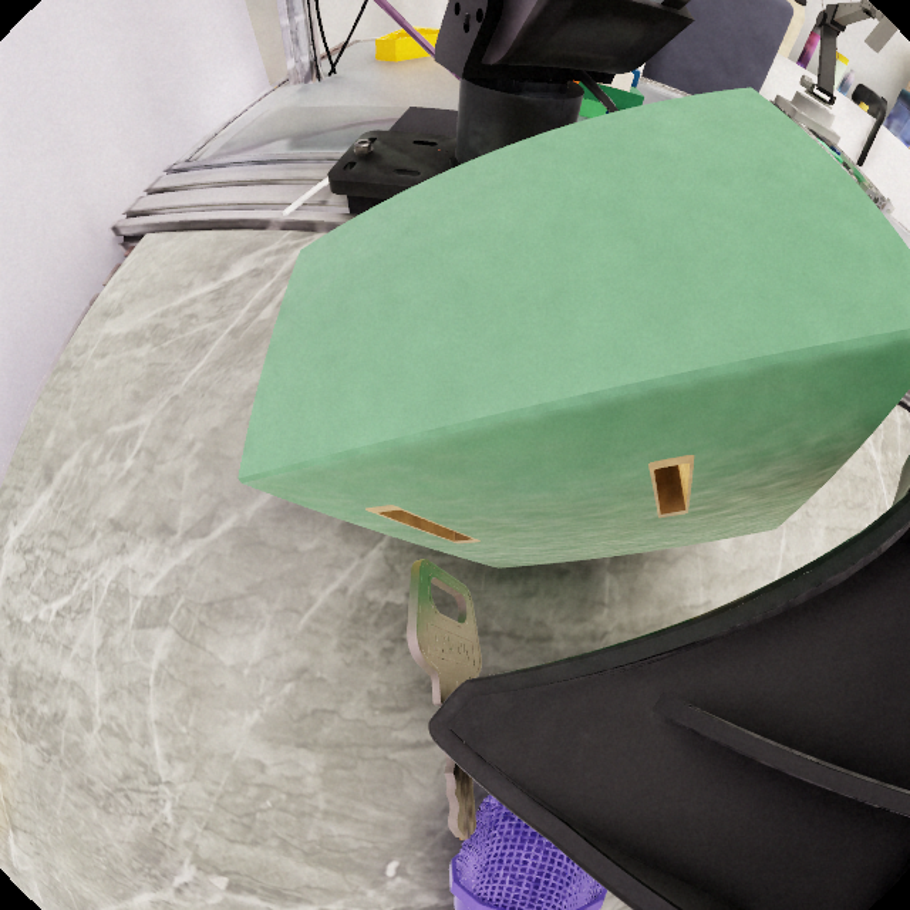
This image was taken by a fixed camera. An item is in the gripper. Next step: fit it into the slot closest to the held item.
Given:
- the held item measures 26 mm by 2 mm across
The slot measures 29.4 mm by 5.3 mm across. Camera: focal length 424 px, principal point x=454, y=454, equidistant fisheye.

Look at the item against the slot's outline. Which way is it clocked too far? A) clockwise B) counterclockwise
A
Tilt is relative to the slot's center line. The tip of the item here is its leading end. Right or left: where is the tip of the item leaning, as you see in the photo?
left
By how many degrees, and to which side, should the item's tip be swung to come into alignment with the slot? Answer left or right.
3.8 degrees, right
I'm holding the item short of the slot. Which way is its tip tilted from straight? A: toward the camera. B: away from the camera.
B
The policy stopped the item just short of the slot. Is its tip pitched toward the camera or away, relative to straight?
Its tip is pitched away from the camera.
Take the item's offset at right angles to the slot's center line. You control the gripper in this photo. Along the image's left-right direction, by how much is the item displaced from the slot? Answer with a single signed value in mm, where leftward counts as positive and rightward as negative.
-2.7 mm
